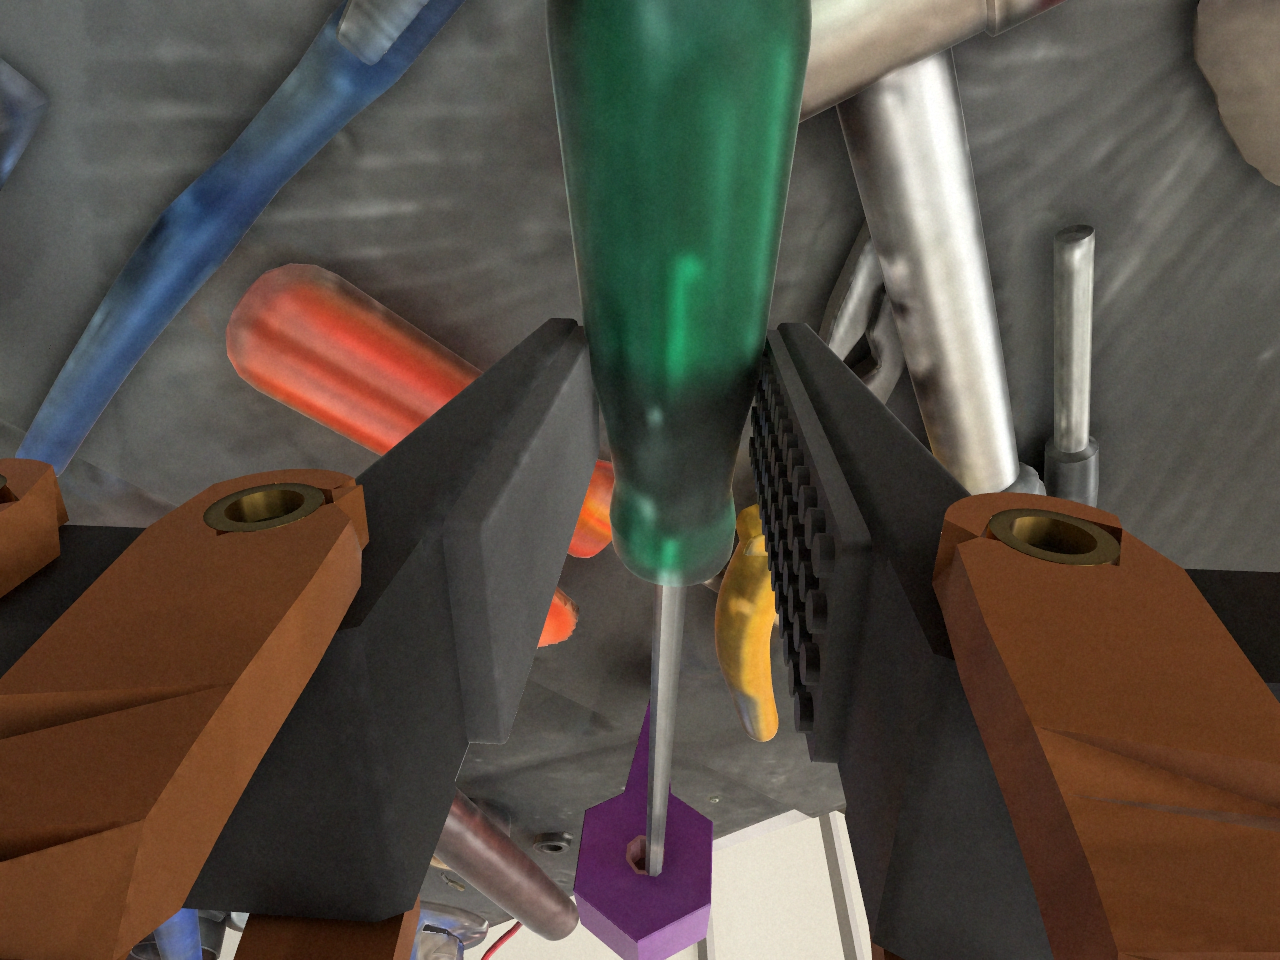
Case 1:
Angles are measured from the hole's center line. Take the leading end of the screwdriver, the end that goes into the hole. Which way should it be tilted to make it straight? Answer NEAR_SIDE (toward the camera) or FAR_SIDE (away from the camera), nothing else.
FAR_SIDE
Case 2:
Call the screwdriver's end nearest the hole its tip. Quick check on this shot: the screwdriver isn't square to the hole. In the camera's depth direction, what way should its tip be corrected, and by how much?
Away from the camera, 3.4°
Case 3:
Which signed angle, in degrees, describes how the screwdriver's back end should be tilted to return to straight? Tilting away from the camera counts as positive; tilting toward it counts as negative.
-3.4°
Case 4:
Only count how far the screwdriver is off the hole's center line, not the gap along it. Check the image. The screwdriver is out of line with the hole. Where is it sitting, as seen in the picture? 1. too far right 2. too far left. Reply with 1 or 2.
1
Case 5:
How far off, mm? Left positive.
-2.5 mm
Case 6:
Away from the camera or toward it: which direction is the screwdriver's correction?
Away from the camera.
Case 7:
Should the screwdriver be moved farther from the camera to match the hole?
Yes
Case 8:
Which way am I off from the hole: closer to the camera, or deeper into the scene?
Closer to the camera.
